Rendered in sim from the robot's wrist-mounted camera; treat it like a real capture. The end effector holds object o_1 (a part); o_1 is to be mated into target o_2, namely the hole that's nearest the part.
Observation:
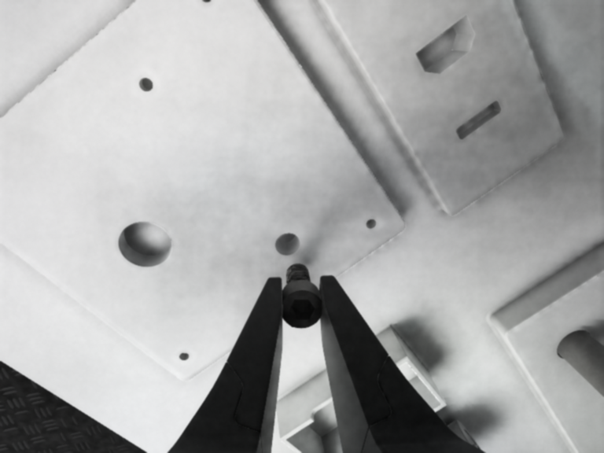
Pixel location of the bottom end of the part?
(297,273)

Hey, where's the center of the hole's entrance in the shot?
(287,244)

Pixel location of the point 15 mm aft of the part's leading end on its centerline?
(299,290)

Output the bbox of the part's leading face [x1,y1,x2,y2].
[286, 262, 308, 283]

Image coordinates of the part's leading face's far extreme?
(300,283)

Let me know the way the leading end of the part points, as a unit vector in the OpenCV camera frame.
[-0.06, -0.27, 0.96]

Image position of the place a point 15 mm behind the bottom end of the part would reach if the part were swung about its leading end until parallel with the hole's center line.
(304,297)

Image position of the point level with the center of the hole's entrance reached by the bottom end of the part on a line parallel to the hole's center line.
(295,265)

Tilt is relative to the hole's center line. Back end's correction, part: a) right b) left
a

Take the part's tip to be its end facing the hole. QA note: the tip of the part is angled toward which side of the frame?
Right

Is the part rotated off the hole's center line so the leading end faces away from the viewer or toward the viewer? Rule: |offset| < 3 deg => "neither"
Away

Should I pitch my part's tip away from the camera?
No.

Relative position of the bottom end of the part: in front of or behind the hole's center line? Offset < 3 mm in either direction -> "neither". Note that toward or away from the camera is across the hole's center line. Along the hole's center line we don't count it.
Behind

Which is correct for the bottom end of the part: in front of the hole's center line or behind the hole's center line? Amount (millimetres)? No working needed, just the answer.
9.5 mm behind
